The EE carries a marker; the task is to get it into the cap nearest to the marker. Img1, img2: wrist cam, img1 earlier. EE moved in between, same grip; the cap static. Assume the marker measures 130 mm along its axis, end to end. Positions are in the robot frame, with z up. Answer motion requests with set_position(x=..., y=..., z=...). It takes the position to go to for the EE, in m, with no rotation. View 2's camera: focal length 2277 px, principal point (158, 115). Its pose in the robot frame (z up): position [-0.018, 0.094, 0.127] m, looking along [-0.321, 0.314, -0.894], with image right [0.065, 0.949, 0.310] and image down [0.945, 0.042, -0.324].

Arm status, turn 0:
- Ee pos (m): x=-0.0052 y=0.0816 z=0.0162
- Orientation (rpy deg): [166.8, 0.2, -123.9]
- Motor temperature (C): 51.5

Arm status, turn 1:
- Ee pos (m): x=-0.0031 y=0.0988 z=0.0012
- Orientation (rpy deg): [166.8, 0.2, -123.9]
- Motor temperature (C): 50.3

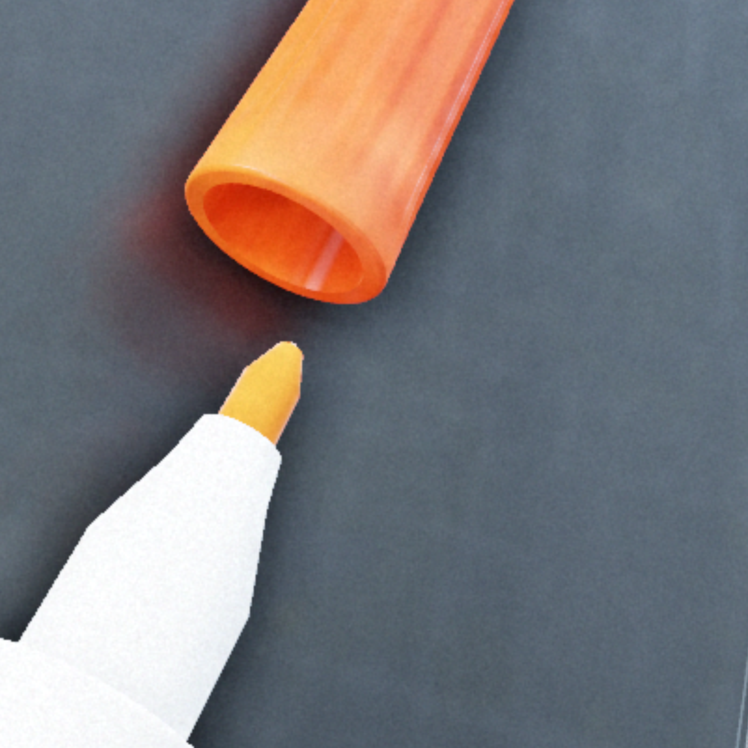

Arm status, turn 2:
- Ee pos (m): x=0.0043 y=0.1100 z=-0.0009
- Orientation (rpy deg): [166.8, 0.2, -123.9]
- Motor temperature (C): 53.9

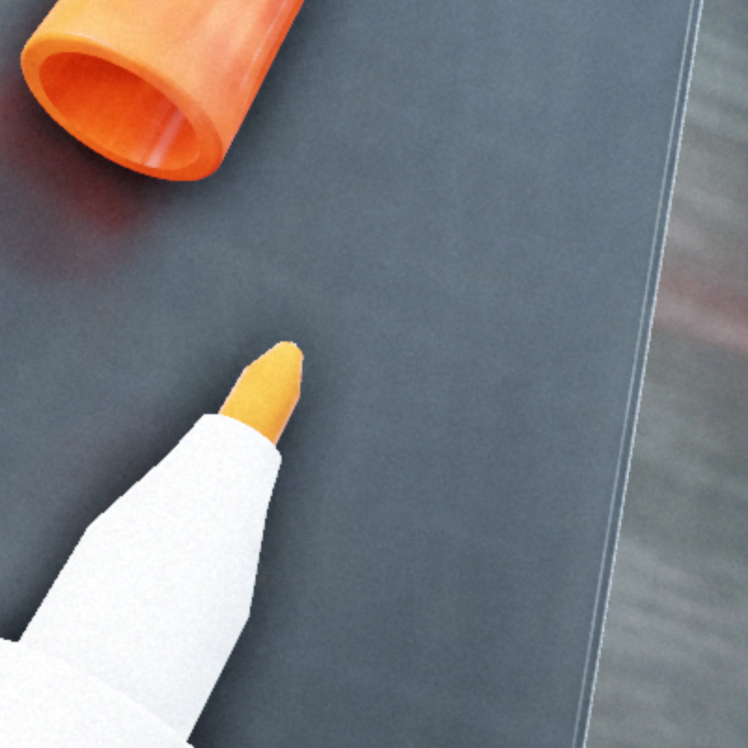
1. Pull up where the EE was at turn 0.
x=-0.0052 y=0.0816 z=0.0162
